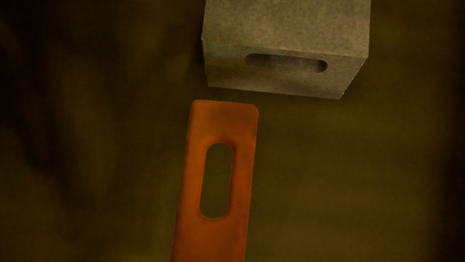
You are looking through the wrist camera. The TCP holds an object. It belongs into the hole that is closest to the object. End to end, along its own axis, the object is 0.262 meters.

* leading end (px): (225, 103)
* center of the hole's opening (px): (285, 63)
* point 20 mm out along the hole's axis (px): (281, 119)
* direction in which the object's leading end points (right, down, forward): [0.09, -0.86, 0.50]
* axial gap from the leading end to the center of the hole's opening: 16.8 mm
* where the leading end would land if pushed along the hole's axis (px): (230, 56)
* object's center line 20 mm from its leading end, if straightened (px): (218, 162)
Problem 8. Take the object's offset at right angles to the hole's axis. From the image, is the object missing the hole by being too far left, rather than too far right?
Yes
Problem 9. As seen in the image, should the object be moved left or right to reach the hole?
Right
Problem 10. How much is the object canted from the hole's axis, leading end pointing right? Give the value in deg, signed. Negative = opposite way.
-1
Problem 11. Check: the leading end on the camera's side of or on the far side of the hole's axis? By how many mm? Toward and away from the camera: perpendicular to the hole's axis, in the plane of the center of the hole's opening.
0.9 mm to the camera's side
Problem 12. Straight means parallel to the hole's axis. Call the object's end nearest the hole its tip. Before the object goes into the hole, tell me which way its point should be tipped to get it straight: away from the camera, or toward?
Toward
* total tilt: 16°
